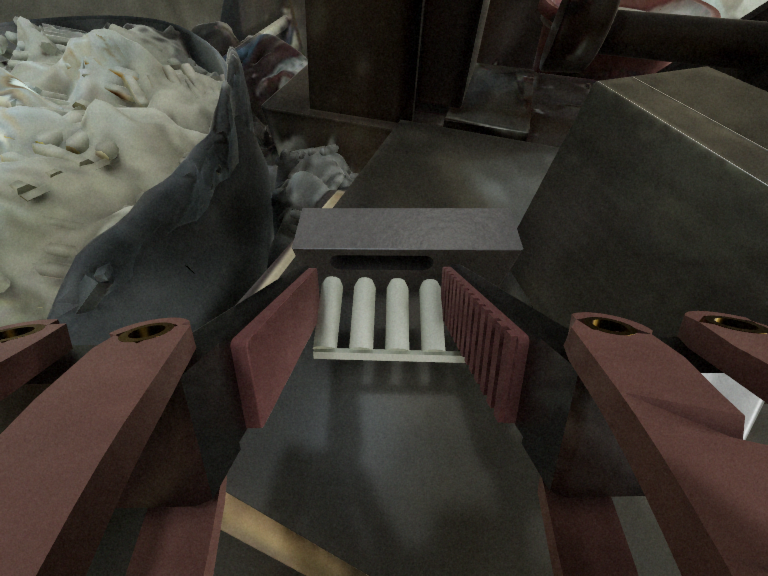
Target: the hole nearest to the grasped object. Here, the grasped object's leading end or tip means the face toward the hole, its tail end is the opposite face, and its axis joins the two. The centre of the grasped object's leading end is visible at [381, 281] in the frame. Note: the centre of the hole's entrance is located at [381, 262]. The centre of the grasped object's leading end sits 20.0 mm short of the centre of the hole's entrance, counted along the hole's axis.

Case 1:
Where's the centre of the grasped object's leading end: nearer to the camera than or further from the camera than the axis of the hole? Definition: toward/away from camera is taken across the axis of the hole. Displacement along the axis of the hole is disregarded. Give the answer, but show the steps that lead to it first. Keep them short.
Leading end at [381, 281], hole at [381, 262]
Gap along the axis ≈ 20.0 mm
Pushed straight in, it lands at [382, 243]
Its miss has a component of 19.5 px nearer to the camera
Scale that way ≈ 1.37 px/mm
Offset = 19.5 / 1.37 = 14.2 mm
=> nearer
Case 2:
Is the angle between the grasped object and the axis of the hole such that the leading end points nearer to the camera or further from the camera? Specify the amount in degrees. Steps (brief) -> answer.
Leading end at [381, 281]
30 mm back along its center line: [378, 356]
If it were straight, that would be at [378, 353]
The difference has a component of 3.1 px further from the camera
At about 0.92 px/mm, that's 3.1 / 0.92 = 3.4 mm
Its tail end leans asin(3.4 / 30) = 7° that way, so its leading end points nearer to the camera
=> nearer, 7°
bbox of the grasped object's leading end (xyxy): [322, 275, 440, 286]
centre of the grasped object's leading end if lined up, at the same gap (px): [380, 298]
